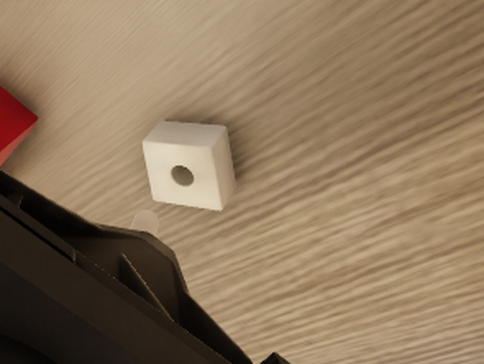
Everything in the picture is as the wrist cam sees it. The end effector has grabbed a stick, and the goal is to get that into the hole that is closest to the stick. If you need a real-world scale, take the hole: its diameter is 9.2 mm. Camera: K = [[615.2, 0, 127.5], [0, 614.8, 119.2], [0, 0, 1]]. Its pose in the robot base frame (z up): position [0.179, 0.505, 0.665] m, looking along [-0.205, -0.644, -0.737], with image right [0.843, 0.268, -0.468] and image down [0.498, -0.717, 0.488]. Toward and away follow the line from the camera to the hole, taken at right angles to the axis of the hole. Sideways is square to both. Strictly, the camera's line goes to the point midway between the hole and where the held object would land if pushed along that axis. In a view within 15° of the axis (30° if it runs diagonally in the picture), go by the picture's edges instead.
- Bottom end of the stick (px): (146, 221)
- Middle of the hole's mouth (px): (181, 176)
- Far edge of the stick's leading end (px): (140, 230)
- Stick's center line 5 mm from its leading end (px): (144, 226)
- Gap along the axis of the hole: 26.3 mm
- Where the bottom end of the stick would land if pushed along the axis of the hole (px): (176, 179)
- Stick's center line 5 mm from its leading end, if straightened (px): (140, 229)

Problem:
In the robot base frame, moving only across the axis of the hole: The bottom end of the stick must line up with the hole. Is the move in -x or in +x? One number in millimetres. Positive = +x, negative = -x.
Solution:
1.2

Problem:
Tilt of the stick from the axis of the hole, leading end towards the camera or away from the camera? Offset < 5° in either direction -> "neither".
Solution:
Away

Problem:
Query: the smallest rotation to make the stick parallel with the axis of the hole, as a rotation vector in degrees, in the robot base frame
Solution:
[23, -11, 0]

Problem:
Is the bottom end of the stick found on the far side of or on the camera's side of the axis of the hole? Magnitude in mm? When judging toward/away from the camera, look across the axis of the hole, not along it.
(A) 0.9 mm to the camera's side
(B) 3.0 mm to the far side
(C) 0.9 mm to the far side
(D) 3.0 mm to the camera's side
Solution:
B

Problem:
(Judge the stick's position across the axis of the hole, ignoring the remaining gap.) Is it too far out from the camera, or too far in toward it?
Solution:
Too far out from the camera, 3.0 mm.

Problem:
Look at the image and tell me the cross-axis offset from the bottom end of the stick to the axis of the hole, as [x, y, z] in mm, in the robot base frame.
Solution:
[1.2, 2.9, 0.0]
